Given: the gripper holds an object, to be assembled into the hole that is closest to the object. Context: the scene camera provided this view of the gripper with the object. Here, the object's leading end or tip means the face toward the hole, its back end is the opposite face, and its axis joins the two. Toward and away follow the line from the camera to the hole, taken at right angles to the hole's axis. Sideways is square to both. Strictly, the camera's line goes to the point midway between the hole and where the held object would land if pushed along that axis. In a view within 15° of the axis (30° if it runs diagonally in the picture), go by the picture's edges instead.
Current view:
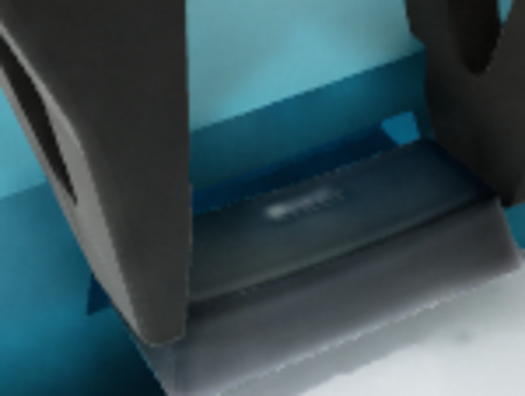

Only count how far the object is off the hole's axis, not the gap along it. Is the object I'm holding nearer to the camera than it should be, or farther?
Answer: It's farther than it should be.
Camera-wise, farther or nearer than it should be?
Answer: Farther
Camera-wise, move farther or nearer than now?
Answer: Nearer
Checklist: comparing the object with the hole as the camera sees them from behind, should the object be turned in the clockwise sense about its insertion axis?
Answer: No
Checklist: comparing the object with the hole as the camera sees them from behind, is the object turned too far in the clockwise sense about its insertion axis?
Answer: Yes
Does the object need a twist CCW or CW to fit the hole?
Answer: It needs a 3° twist CCW.
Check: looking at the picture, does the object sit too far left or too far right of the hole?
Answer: Too far right
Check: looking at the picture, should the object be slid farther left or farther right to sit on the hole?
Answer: Farther left
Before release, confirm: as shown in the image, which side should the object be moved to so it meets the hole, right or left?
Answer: Left
